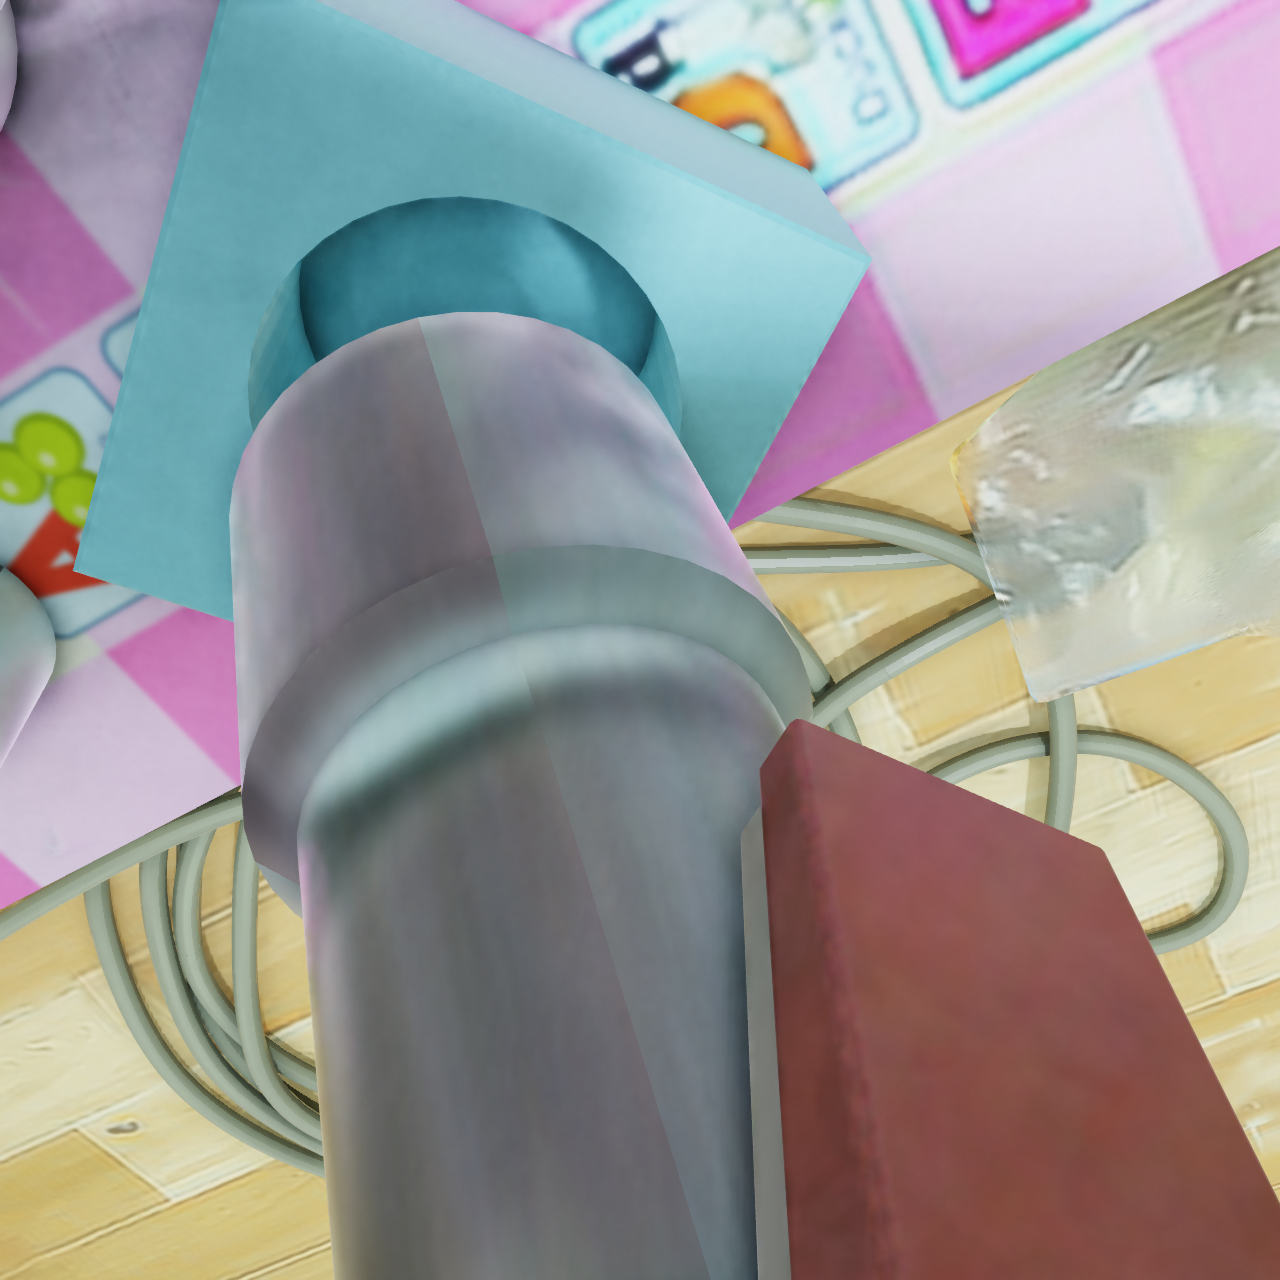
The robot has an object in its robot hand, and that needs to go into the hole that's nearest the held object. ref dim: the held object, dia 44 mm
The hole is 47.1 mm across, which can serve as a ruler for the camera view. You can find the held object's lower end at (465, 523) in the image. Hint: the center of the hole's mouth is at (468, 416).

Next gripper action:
Tilt the object's tail end 12.1 degrees to the left and 4.3 degrees toward the viewer, pivoting on its leading end. Shift the object 2.3 mm toward the viewer. Then slide it straight in.
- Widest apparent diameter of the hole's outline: 436 px
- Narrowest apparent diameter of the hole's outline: 398 px
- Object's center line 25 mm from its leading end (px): (514, 687)
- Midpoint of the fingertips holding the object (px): (706, 1120)
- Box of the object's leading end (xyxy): [230, 313, 681, 695]
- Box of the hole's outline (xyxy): [248, 197, 680, 599]
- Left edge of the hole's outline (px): (247, 389)
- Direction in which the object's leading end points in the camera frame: [-0.26, -0.61, 0.74]
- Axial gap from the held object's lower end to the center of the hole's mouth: 20.6 mm
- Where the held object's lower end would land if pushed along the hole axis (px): (474, 436)
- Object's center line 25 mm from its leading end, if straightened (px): (452, 667)
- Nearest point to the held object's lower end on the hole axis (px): (459, 502)
